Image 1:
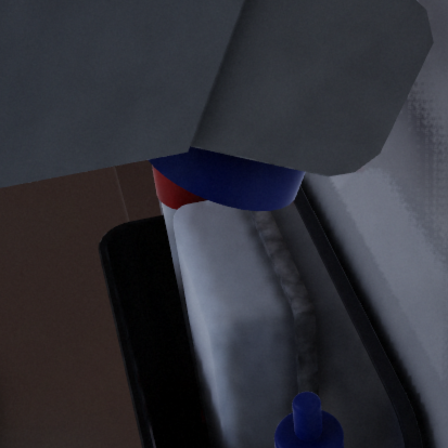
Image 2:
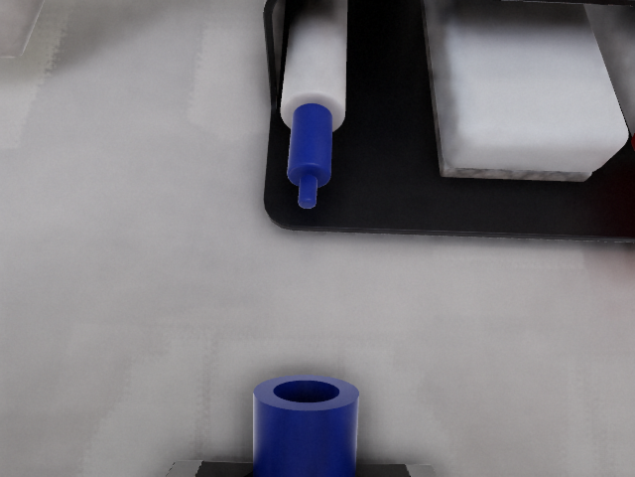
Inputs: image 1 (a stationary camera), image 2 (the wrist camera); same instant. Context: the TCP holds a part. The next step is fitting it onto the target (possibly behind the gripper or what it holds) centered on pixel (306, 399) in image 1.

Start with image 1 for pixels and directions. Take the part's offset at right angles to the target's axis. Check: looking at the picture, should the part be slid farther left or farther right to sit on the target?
Farther right

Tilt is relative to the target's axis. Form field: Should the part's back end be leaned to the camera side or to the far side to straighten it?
The back end should be leaned 6° to the camera side.

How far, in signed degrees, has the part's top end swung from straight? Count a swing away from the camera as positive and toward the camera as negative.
+6°

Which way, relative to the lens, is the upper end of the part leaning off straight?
Away from the lens

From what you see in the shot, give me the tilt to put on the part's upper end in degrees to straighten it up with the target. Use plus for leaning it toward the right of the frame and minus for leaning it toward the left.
-24°

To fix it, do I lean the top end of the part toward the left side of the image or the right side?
Left side

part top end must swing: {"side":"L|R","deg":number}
{"side":"L","deg":24}
